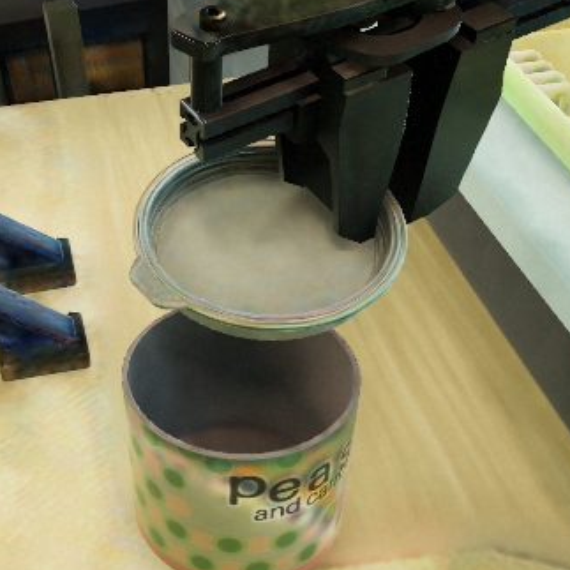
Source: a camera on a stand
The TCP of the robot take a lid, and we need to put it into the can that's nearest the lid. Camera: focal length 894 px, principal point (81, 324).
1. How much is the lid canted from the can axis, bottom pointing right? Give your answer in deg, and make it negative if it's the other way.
-2
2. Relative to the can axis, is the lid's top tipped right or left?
right
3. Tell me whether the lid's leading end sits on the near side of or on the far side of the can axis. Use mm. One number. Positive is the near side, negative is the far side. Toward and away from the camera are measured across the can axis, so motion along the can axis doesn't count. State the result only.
-7.8
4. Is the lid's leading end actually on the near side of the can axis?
no
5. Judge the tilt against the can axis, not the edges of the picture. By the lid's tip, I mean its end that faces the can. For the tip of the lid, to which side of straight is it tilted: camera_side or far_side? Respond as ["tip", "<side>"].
["tip", "far_side"]
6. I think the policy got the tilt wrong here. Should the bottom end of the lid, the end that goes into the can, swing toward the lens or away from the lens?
toward
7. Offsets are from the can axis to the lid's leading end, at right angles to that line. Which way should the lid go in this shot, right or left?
It should go left.
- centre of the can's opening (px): (238, 369)
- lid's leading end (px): (264, 249)
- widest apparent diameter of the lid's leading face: 240 px
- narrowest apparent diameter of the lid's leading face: 167 px
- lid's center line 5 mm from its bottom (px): (265, 235)
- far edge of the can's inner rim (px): (242, 299)
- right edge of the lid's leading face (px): (386, 255)
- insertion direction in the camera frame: [0.09, 0.76, 0.64]
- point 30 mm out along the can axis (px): (241, 280)
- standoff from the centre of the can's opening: 33.8 mm
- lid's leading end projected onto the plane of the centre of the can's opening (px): (259, 350)
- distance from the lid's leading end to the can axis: 9.5 mm
